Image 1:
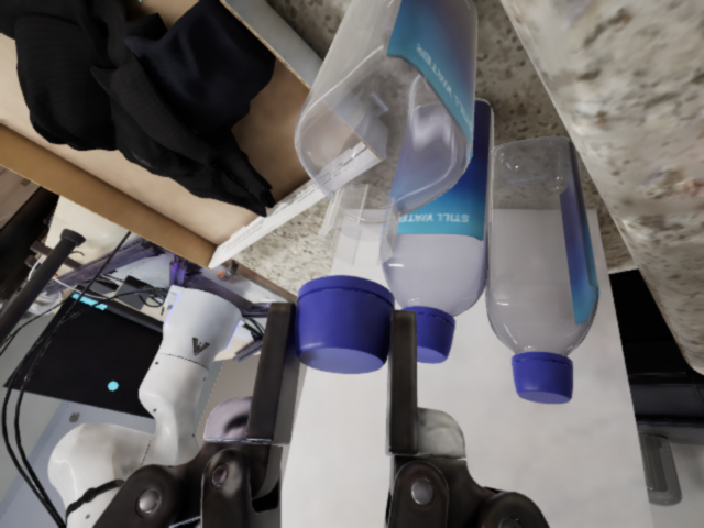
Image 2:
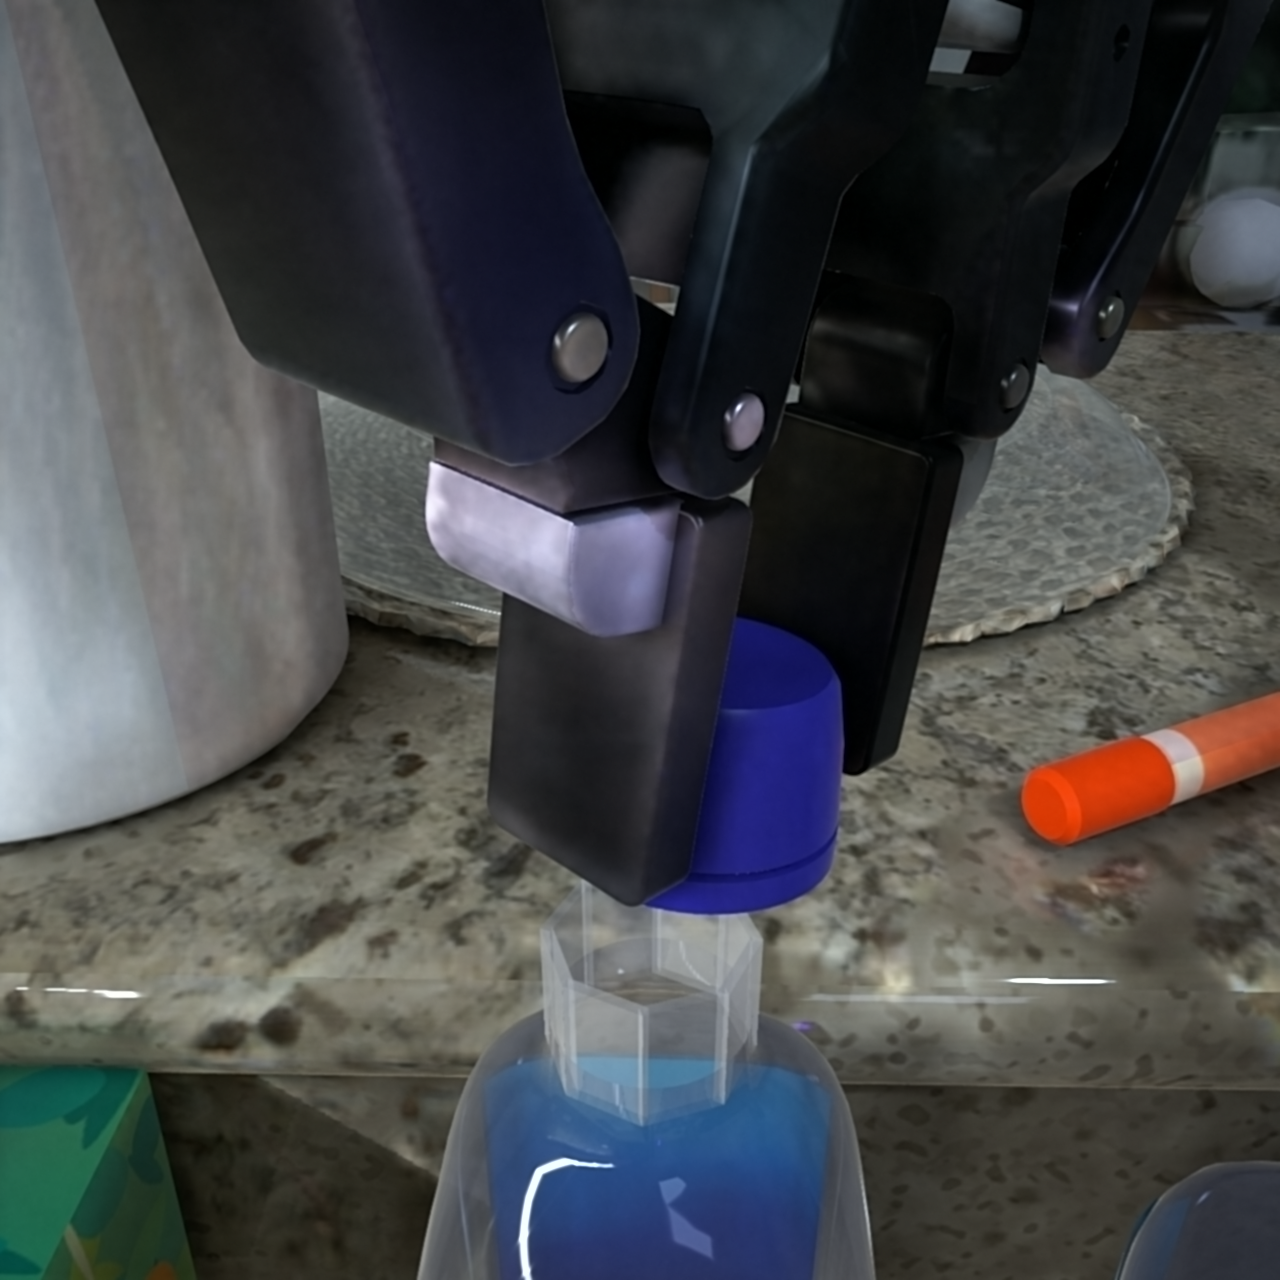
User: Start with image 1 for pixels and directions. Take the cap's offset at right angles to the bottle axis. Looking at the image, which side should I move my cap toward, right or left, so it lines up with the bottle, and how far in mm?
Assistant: Left, 1.0 mm

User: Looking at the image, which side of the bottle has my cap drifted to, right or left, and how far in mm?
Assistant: Right, 1.0 mm

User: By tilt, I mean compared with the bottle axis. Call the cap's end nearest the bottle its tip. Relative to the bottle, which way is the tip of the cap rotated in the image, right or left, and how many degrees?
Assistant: Left, 8 degrees

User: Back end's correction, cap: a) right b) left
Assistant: b

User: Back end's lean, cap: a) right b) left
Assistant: a

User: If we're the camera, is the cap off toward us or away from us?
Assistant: away from us

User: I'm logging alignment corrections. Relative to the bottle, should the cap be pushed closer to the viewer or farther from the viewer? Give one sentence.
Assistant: It should be pushed closer to the viewer.

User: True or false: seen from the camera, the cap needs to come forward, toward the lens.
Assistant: True
